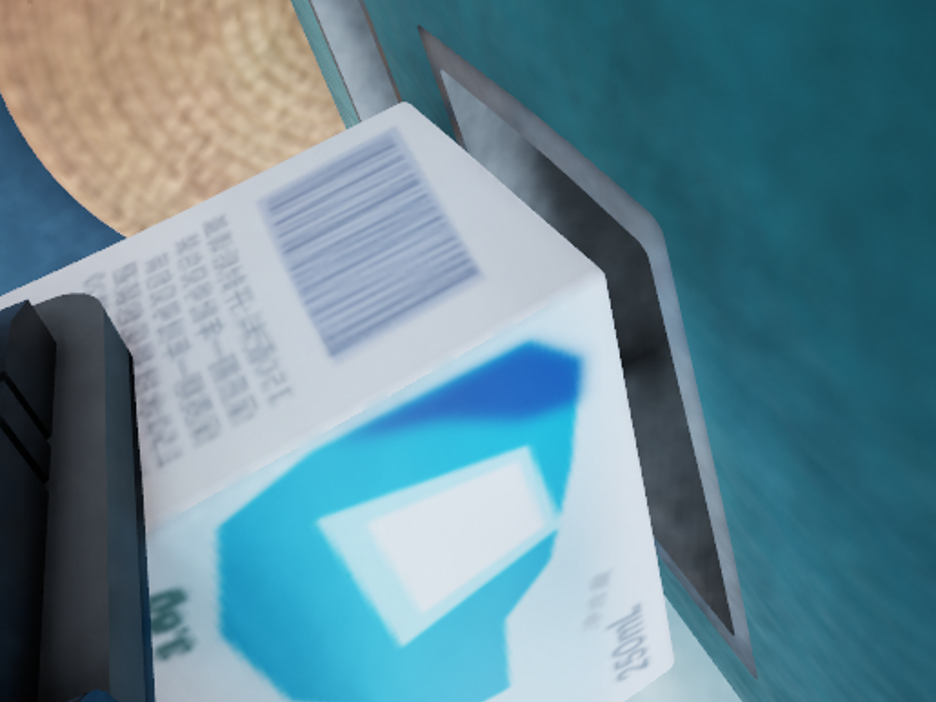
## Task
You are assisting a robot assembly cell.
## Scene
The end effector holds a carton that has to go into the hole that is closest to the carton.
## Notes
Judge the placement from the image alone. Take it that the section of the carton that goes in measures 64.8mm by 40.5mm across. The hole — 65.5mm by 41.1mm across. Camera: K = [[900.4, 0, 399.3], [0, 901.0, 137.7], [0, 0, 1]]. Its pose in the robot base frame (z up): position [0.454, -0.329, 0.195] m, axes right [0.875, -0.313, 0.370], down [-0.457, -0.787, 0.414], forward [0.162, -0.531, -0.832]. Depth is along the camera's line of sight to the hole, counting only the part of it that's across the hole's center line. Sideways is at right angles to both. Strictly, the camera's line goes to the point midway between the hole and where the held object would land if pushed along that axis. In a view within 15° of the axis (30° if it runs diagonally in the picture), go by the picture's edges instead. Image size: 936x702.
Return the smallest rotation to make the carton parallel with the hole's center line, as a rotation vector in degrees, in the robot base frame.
[0, -3, 4]

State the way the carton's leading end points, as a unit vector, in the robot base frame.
[1.00, -0.07, -0.05]

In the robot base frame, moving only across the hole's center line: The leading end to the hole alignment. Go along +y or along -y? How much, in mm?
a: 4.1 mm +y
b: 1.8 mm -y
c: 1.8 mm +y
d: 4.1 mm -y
c

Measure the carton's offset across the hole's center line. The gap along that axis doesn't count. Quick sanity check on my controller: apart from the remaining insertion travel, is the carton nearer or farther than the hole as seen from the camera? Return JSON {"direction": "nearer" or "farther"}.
{"direction": "farther"}

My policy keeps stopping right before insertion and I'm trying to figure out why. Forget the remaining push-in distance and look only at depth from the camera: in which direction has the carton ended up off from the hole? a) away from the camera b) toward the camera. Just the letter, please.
a

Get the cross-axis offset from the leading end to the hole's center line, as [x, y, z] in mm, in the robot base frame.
[0.0, 1.8, 1.5]

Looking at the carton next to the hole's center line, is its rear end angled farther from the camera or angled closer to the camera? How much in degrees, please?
Closer, 4.8°

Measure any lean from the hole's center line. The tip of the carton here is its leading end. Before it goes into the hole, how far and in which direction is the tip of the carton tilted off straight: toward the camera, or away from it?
4.8° away from the camera

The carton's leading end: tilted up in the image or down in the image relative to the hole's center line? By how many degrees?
Down, 0.4°
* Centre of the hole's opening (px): (588, 355)
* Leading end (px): (543, 382)
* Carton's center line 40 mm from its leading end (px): (232, 562)
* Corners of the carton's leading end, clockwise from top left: (406, 95), (615, 275), (681, 668), (506, 438)
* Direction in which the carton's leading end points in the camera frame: [0.88, -0.42, 0.24]
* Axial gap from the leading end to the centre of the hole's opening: 5.7 mm
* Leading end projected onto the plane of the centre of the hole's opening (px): (584, 358)
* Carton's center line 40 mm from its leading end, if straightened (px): (238, 562)
